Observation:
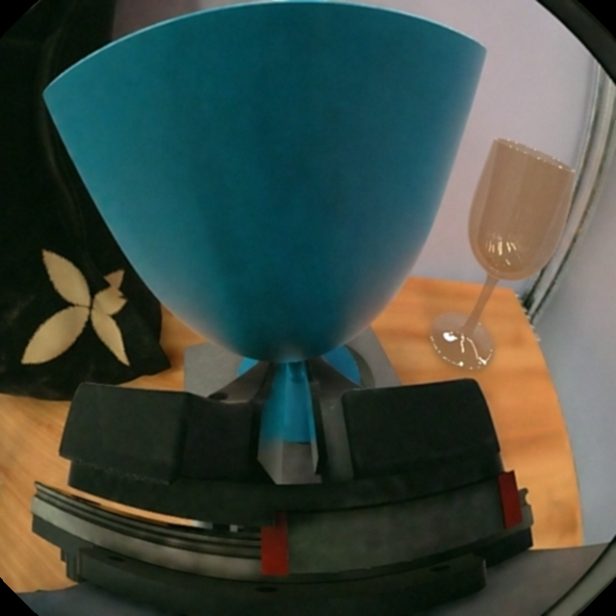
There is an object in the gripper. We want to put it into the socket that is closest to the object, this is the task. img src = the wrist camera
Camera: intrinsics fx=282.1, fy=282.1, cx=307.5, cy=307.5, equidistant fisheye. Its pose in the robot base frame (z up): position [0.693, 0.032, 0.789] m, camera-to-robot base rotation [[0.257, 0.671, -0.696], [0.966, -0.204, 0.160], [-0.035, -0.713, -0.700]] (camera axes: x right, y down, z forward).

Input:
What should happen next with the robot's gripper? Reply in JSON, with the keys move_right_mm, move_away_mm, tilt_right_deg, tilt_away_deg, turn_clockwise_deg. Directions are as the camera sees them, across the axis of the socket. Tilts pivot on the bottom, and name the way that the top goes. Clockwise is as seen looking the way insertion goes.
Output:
{"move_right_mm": 9.1, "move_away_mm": 0.8, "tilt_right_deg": 0, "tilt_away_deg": 9, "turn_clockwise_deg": 0}
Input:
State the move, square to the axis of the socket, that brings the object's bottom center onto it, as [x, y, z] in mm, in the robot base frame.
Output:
[0.9, 9.1, 0.0]
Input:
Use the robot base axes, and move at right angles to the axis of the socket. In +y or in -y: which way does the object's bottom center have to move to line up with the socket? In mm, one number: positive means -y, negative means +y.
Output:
-9.1
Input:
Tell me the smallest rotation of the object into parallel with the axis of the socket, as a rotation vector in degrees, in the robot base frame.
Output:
[-1, -9, 0]
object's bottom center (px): (297, 381)
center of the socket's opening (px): (312, 385)
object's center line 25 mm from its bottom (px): (295, 364)
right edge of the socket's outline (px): (374, 378)
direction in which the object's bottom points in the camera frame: [0.02, 0.60, 0.80]
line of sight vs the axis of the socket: 29.8°
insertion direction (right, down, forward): [0.03, 0.71, 0.70]
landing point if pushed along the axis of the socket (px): (298, 387)
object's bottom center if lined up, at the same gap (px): (312, 379)
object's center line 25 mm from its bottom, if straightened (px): (295, 358)
